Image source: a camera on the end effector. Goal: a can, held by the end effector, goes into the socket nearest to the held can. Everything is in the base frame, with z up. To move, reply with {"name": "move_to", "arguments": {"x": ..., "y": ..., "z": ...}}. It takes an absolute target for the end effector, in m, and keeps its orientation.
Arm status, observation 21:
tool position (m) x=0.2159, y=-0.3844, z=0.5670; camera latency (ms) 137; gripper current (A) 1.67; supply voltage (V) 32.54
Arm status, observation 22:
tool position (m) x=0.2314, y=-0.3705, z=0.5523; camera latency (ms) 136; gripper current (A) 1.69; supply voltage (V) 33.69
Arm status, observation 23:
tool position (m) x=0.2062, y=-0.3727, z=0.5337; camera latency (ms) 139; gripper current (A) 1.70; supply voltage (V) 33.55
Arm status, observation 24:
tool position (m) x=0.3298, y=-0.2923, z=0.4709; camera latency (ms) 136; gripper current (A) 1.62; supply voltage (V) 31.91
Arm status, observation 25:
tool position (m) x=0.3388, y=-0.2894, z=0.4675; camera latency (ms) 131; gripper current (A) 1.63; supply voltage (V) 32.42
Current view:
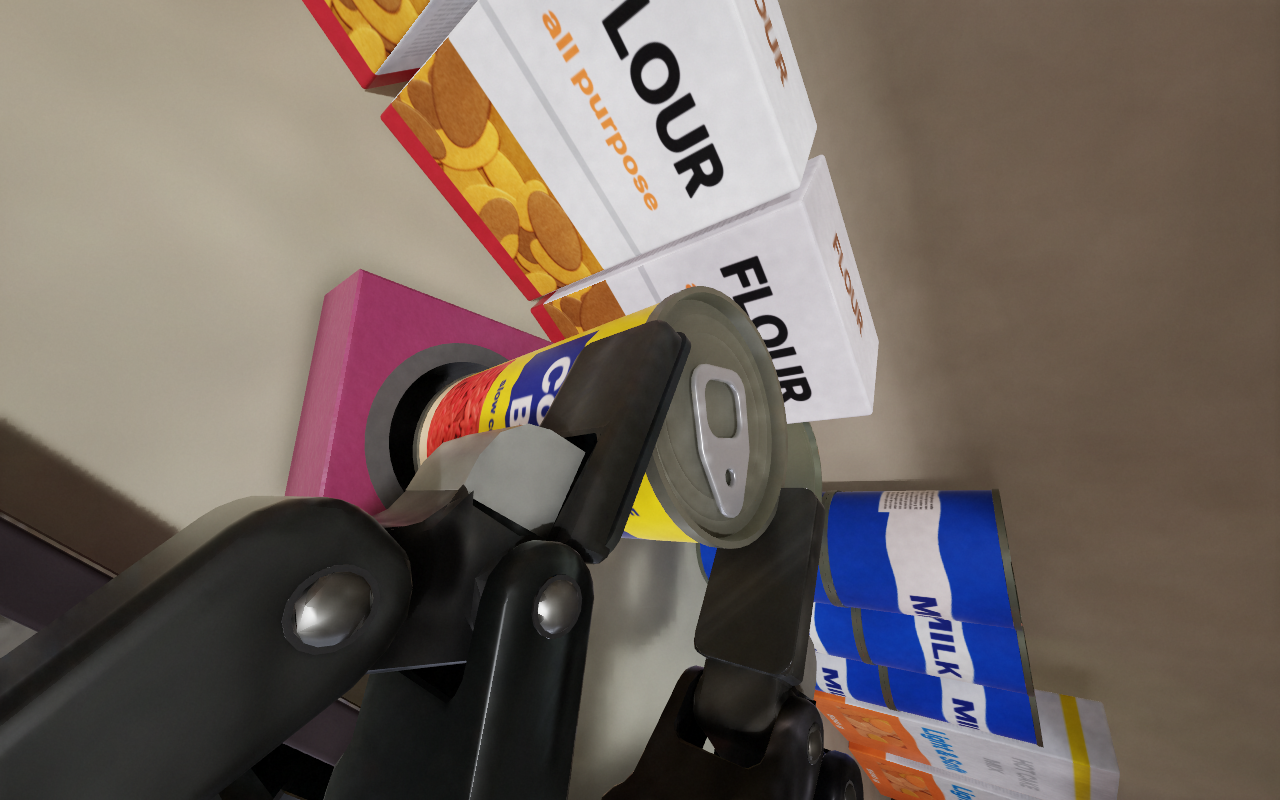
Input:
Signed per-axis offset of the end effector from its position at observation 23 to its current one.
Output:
x=0.1326, y=0.0833, z=-0.0662
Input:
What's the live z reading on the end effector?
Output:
0.4675
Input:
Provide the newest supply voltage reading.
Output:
32.42 V
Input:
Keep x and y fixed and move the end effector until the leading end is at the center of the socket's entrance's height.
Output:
{"name": "move_to", "arguments": {"x": 0.3388, "y": -0.2894, "z": 0.4639}}
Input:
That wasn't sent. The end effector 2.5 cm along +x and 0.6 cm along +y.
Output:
{"name": "move_to", "arguments": {"x": 0.3638, "y": -0.2834, "z": 0.4675}}
